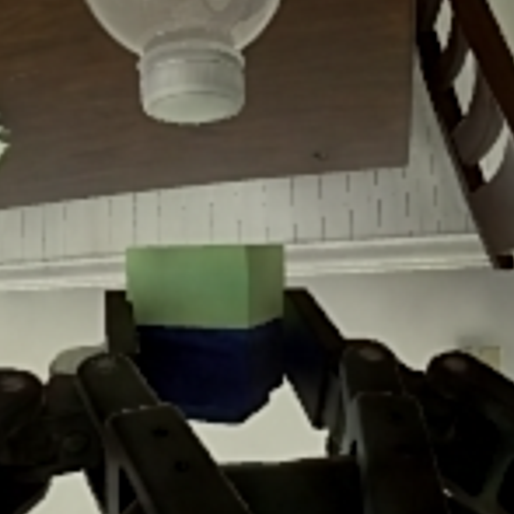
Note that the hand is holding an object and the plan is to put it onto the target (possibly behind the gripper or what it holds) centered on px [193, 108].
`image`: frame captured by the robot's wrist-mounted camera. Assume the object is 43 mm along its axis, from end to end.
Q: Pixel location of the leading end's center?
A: (209, 245)
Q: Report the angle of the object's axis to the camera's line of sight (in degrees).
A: 90°
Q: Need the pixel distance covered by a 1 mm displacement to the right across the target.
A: 3.7
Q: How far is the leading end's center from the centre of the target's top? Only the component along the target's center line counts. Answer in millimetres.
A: 37 mm
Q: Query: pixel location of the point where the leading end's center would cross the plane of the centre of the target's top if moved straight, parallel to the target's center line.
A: (201, 108)
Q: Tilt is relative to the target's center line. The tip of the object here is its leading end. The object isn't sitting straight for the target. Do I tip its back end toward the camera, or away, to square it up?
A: Toward
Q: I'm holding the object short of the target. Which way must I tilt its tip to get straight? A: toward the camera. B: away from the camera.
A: B
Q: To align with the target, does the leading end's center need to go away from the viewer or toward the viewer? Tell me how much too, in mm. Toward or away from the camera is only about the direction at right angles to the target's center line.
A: Hard to tell from this view: somewhere between 4 mm toward and 8 mm away. I'd look again from closer, or from another side.
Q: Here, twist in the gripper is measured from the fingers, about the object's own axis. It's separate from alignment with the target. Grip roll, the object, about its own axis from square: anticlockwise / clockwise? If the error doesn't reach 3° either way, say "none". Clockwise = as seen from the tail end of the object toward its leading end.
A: anticlockwise
